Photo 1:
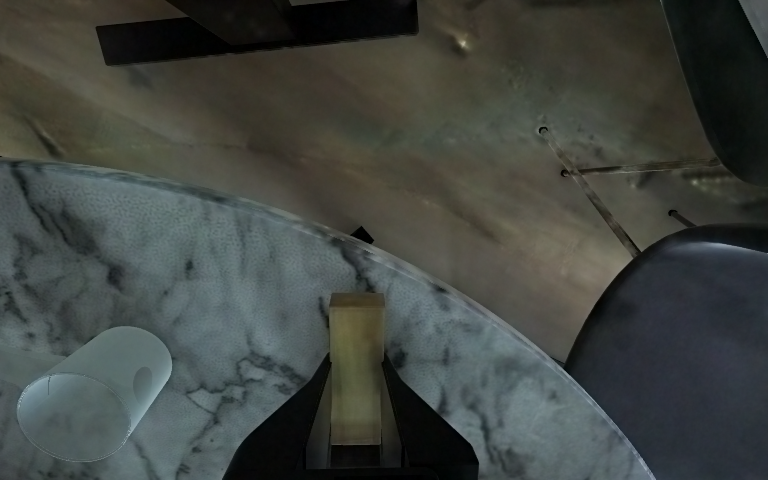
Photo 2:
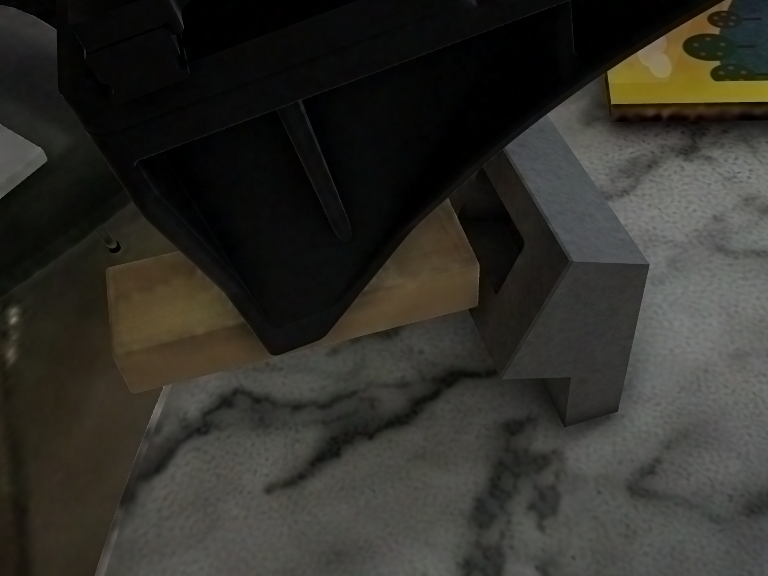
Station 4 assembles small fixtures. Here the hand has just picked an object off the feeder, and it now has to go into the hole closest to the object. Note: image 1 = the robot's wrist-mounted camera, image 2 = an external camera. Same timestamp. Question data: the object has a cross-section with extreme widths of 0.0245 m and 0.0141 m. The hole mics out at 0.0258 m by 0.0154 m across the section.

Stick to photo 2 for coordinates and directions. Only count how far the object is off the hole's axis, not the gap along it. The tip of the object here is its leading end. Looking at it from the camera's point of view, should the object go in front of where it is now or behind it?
front
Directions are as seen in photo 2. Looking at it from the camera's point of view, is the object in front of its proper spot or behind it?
behind
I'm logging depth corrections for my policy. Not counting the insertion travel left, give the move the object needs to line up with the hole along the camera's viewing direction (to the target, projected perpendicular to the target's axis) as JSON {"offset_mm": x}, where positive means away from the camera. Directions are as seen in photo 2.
{"offset_mm": -4}
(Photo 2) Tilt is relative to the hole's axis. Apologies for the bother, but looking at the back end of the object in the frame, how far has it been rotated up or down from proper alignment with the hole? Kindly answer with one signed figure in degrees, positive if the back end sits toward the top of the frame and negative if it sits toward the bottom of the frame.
-16°
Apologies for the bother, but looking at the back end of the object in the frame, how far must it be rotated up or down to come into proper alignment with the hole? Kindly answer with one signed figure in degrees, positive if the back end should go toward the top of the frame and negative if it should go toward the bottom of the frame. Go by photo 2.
+16°
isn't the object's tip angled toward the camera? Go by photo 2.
yes
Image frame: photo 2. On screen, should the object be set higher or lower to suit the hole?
higher
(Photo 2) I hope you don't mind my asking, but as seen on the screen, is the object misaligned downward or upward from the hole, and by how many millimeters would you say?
Downward, 4 mm
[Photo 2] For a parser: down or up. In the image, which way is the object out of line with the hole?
down
